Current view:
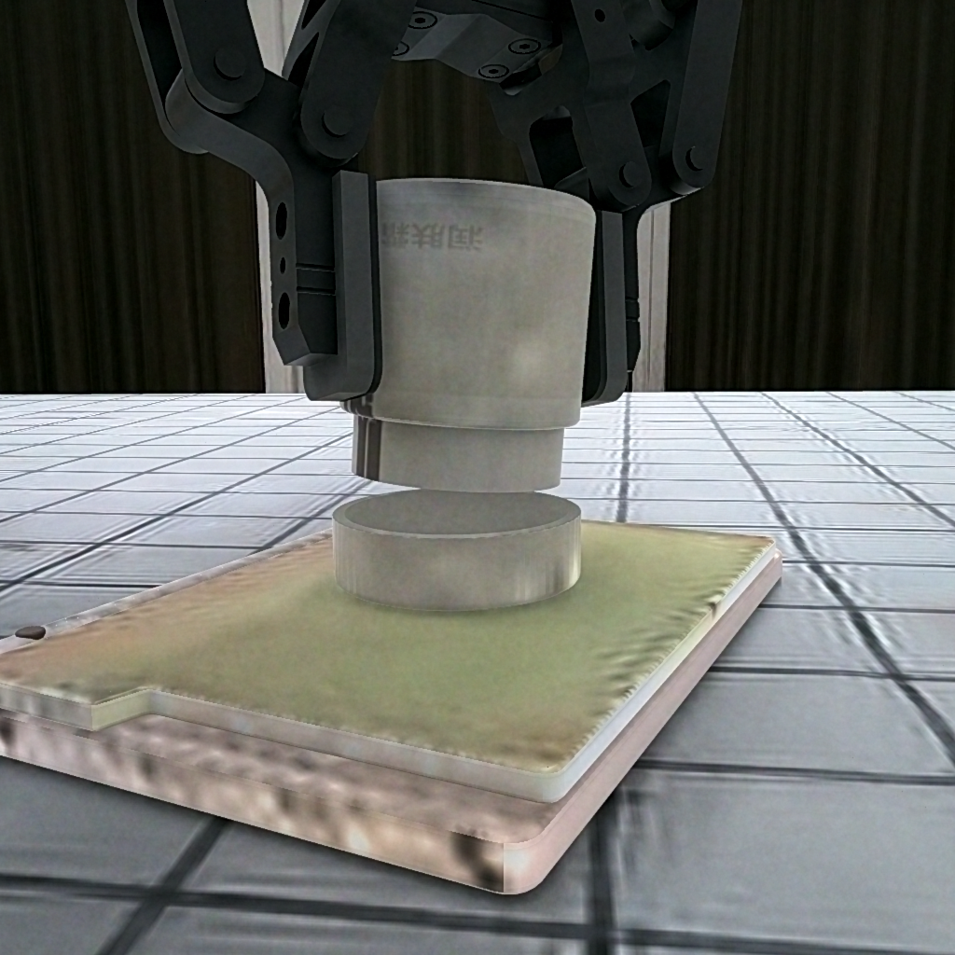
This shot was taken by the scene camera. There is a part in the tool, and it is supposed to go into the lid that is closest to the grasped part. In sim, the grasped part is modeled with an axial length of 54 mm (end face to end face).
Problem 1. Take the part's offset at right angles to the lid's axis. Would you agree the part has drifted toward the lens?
No

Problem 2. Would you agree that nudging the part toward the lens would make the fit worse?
No

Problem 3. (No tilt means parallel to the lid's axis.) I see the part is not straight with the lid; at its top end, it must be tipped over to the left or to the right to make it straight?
It must be tipped to the left.

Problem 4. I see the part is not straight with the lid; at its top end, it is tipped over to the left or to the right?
It is tipped to the right.

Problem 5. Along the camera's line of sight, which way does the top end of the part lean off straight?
Away from the camera

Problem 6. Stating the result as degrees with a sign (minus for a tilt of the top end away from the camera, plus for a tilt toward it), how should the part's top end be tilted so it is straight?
+2°
